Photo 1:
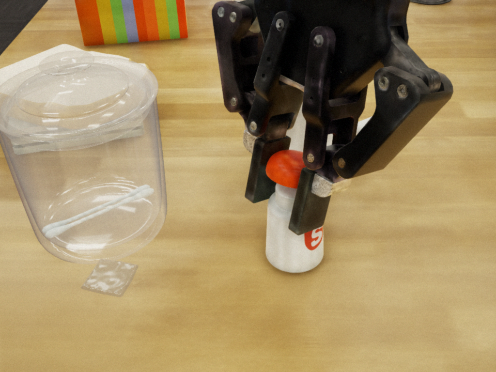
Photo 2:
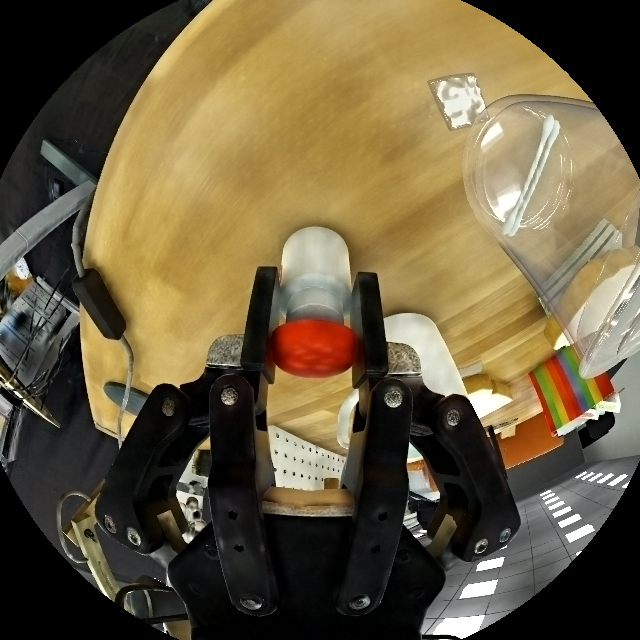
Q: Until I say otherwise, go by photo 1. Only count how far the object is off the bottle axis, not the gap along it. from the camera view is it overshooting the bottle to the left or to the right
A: to the left
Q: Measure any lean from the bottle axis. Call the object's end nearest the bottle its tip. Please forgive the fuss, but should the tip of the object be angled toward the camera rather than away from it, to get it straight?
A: No
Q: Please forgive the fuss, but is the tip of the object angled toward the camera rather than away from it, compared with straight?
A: Yes
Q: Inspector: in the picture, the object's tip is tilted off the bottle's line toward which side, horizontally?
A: Left
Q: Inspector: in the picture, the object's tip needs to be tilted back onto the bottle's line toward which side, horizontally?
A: Right
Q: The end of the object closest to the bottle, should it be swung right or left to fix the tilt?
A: It should be swung right.
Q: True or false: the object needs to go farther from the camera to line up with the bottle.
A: True
